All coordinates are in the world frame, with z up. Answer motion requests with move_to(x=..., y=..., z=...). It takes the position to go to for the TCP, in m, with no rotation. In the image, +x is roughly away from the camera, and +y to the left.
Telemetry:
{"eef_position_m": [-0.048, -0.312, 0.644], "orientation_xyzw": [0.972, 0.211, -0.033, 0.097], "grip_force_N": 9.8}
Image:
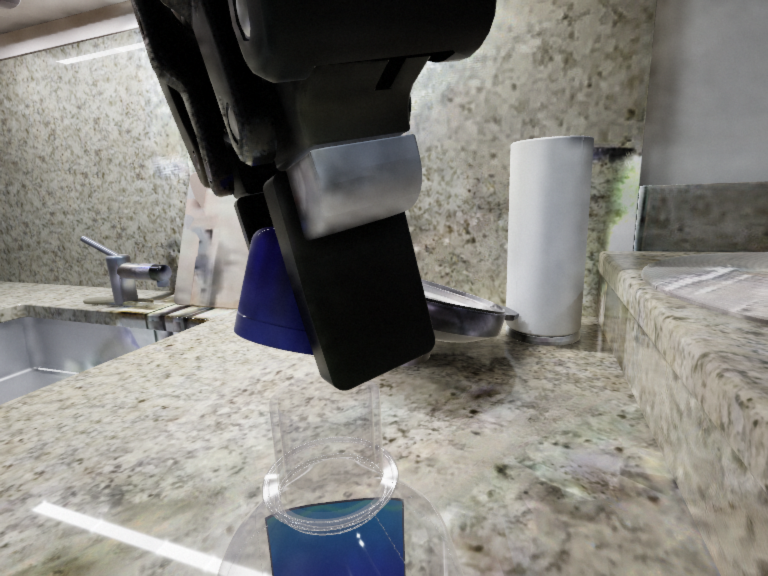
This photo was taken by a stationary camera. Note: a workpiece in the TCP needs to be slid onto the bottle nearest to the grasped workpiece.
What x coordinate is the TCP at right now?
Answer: -0.048 m
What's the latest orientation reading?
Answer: [0.972, 0.211, -0.033, 0.097]
